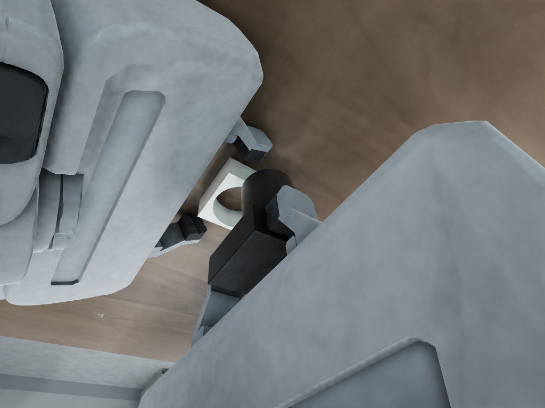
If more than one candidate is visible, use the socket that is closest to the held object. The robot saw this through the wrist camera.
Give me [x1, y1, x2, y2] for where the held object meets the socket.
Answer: [170, 90, 410, 330]
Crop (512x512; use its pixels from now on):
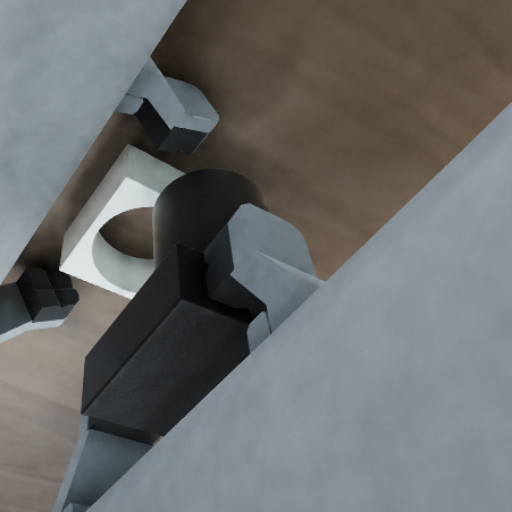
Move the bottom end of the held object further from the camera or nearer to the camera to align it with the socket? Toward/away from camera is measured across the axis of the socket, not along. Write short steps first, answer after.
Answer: Leading end at (210, 214), socket at (151, 253)
Gap along the axis ≈ 9.7 mm
Pushed straight in, it lands at (207, 196)
Its miss has a component of 53.8 px nearer to the camera
Scale that way ≈ 2.28 px/mm
Offset = 53.8 / 2.28 = 23.6 mm
Answer: further
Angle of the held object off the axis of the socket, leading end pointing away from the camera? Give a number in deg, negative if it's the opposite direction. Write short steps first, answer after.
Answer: If it were straight, the held object would be seen about 39° from end-on
It's seen about 39° from end-on
Its tail end leans 39 - 39 = 0°
Answer: 0
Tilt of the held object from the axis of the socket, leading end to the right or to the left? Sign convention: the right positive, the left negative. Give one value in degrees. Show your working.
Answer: Leading end at (210, 214)
50 mm back along its center line: (227, 338)
If it were straight, that would be at (224, 337)
The difference has a component of 2.5 px to the right
At about 3.93 px/mm, that's 2.5 / 3.93 = 0.6 mm
Its tail end leans asin(0.6 / 50) = 1° that way, so its leading end points to the left
Answer: -1
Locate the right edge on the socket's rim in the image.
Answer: (210, 249)
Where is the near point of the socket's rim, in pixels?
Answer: (147, 206)
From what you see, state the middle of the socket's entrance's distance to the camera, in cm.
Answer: 21.9 cm
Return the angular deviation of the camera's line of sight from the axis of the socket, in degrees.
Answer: 42
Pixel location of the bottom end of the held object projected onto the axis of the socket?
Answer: (151, 272)
